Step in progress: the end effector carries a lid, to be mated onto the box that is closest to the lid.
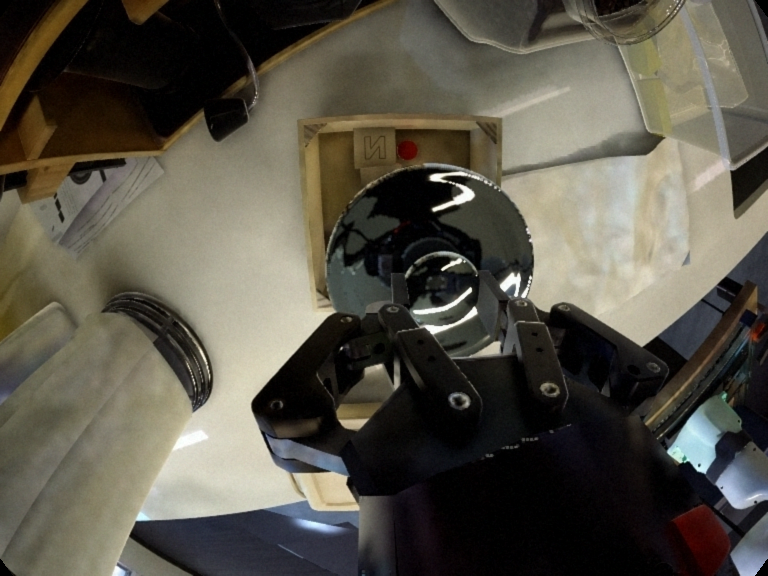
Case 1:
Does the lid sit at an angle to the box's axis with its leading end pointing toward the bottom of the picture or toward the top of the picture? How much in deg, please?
0.8° down
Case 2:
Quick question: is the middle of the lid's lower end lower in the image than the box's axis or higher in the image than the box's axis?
Lower
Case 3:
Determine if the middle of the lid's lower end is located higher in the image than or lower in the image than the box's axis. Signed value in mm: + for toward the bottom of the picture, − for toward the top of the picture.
30.5
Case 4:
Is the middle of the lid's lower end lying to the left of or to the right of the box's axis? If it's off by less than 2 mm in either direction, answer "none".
Right
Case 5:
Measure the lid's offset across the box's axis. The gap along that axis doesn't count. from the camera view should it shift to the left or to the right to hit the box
to the left
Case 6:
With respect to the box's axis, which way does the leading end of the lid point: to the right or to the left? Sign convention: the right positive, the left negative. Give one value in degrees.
2.4
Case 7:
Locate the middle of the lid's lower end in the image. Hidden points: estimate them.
[430, 267]
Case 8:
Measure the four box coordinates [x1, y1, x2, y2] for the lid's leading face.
[327, 163, 525, 355]
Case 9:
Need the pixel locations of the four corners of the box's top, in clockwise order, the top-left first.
[294, 119], [502, 117], [494, 303], [312, 313]
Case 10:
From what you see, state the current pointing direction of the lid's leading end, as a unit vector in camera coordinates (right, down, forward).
[-0.01, -0.36, 0.93]
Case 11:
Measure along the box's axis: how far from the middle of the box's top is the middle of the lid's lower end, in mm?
Can't tell exactly from nearly end-on: about 0 to 18 mm. A side view would help.
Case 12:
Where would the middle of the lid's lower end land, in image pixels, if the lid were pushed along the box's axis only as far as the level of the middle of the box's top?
[426, 260]
